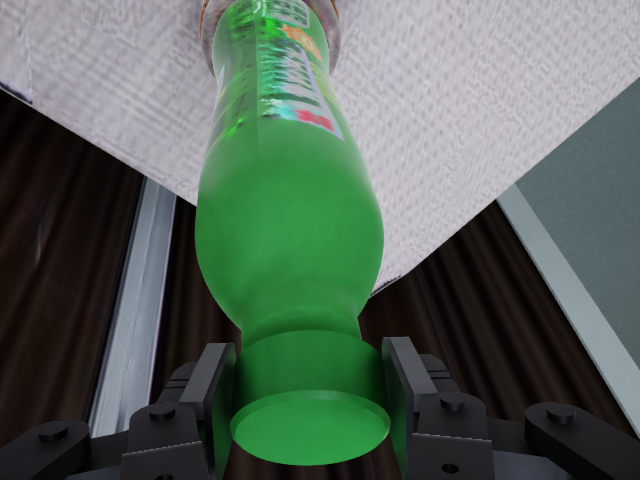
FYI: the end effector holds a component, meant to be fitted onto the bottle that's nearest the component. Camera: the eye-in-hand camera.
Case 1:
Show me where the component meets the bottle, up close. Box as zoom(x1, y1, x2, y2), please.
zoom(220, 270, 430, 480)
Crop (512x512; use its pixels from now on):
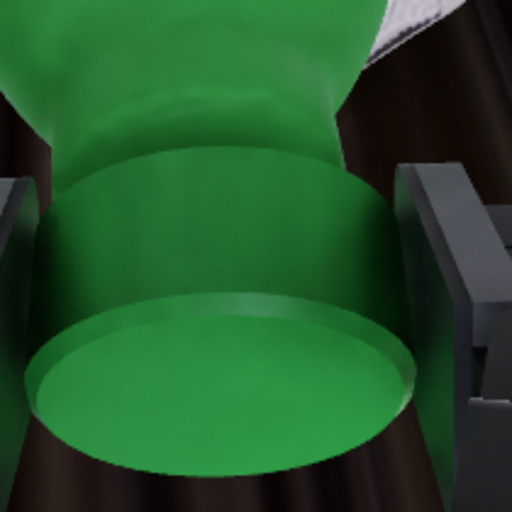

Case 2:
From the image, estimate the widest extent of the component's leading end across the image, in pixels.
366

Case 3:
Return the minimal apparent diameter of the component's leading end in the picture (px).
189

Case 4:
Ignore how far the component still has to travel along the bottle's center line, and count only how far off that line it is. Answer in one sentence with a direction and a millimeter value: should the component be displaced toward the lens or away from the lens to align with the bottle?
It should be displaced 1.7 mm away from the lens.

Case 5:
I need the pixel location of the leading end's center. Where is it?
[217, 249]

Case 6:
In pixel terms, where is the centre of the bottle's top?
[201, 203]

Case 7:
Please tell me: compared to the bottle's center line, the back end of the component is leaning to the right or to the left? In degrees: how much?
4.6° left

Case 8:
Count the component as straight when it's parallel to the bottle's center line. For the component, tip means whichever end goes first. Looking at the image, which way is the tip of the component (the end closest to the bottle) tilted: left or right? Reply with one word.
right

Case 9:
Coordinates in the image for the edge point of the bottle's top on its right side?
[345, 186]

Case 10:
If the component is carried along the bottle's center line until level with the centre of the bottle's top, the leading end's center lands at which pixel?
[211, 192]

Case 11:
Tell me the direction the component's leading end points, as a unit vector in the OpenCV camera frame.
[-0.03, -0.73, 0.68]

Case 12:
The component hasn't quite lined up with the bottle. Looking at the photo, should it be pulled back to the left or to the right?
It should be pulled back to the left.

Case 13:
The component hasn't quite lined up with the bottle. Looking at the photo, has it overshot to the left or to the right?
It has overshot to the right.

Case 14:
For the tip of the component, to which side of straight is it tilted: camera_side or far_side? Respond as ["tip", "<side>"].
["tip", "camera_side"]

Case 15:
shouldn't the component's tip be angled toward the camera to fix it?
no

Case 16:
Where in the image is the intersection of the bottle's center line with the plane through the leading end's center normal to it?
[207, 261]

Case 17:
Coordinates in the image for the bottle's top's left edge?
[56, 221]
